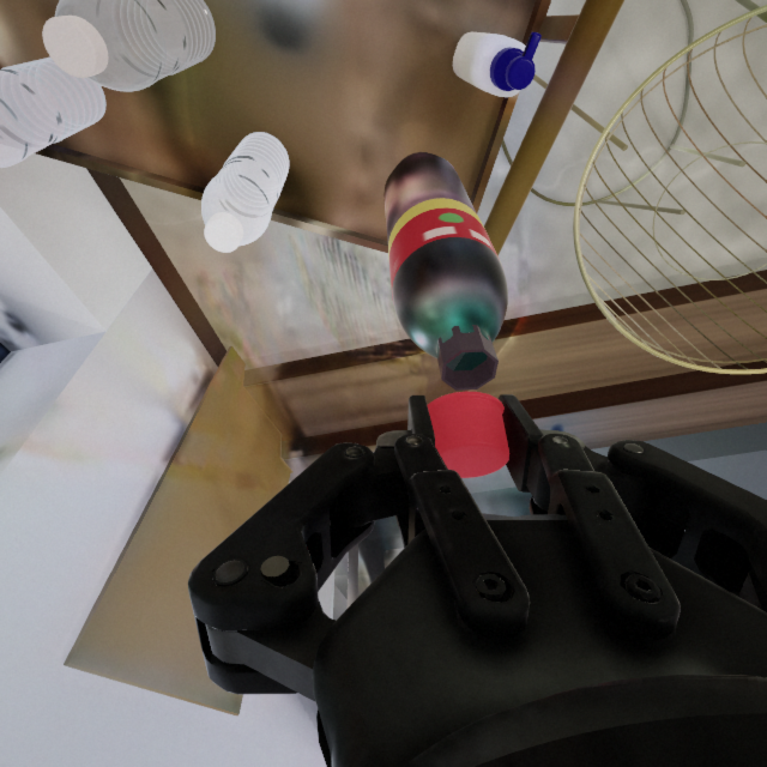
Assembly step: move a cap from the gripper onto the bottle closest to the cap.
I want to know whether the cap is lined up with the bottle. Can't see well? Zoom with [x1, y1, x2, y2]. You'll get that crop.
[370, 320, 550, 500]
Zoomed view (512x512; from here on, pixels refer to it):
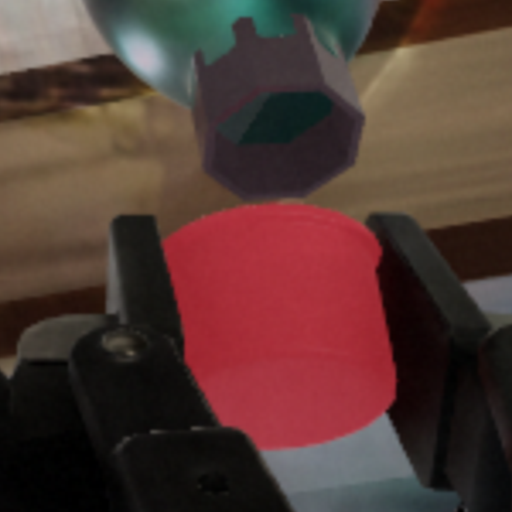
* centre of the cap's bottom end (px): [262, 269]
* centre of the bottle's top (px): [282, 145]
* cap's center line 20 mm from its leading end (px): [279, 400]
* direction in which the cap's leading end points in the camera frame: [0.01, -0.80, 0.60]
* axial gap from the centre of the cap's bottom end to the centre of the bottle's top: 26 mm
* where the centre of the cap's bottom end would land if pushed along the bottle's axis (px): [232, 146]
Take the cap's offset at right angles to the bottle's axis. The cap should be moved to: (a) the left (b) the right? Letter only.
b
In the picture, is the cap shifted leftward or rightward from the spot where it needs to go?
It's shifted leftward.
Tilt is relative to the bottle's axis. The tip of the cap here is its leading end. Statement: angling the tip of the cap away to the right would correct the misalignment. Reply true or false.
false
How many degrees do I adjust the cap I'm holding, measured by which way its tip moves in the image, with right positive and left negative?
-5.5°
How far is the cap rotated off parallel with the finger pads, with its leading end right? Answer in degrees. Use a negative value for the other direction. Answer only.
-0.1
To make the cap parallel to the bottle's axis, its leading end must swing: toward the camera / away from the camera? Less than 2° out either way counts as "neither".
away
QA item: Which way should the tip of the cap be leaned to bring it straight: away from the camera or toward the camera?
The tip should be leaned 8.3° away from the camera.
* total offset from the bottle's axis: 8 mm
